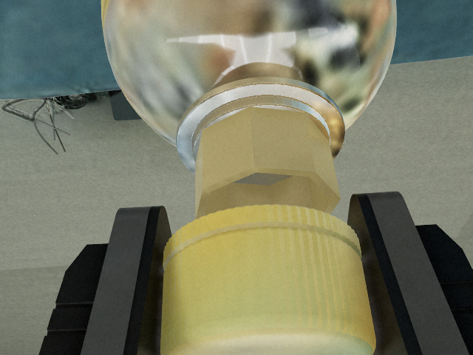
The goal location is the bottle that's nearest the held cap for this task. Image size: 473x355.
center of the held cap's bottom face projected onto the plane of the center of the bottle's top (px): (257, 204)
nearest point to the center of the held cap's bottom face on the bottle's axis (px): (271, 259)
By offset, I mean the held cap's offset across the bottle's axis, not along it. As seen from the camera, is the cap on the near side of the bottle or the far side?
near
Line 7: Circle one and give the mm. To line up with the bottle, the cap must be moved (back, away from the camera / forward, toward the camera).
Back, away from the camera, 1.8 mm
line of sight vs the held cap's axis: 64°
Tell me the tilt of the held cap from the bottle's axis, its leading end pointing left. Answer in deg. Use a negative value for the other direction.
-1
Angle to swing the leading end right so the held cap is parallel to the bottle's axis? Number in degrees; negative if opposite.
-1
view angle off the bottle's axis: 59°
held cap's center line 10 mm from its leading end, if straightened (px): (266, 316)
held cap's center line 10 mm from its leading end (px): (265, 316)
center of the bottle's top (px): (266, 209)
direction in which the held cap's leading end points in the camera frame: [-0.03, -0.81, 0.58]
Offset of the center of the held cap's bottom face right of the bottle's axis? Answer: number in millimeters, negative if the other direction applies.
-1.6
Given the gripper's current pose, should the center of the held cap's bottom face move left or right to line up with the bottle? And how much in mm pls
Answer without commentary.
right, 1.6 mm
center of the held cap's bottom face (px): (261, 255)
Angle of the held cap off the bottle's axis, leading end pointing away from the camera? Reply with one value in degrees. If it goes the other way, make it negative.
0
